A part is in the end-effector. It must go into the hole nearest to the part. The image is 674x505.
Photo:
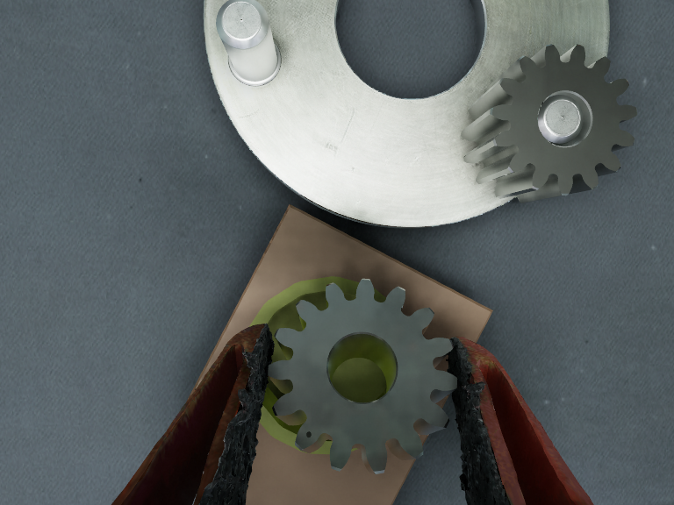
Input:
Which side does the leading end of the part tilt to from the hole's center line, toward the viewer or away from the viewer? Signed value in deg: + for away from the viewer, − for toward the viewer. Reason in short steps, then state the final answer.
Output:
Leading end at (358, 385)
20 mm back along its center line: (361, 371)
If it were straight, that would be at (367, 414)
The difference has a component of 40.0 px toward the viewer
At about 4.33 px/mm, that's 40.0 / 4.33 = 9.2 mm
Its back end leans asin(9.2 / 20) = 27° that way, so its leading end points away from the viewer
Answer: 27
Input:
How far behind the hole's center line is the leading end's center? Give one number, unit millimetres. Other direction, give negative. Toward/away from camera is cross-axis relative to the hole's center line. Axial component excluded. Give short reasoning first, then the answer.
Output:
Leading end at (358, 385), hole at (329, 366)
Gap along the axis ≈ 12.4 mm
Pushed straight in, it lands at (354, 372)
Its miss has a component of 11.0 px away from the viewer
Scale that way ≈ 3.3 px/mm
Offset = 11.0 / 3.3 = 3.3 mm
Answer: 3.3
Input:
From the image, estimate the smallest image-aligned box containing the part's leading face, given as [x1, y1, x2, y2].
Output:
[281, 311, 435, 471]
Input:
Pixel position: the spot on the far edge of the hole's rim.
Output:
(344, 440)
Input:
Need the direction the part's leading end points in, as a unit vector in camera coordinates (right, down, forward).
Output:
[0.02, 0.44, 0.90]
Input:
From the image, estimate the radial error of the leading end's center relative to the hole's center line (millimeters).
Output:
7.8 mm
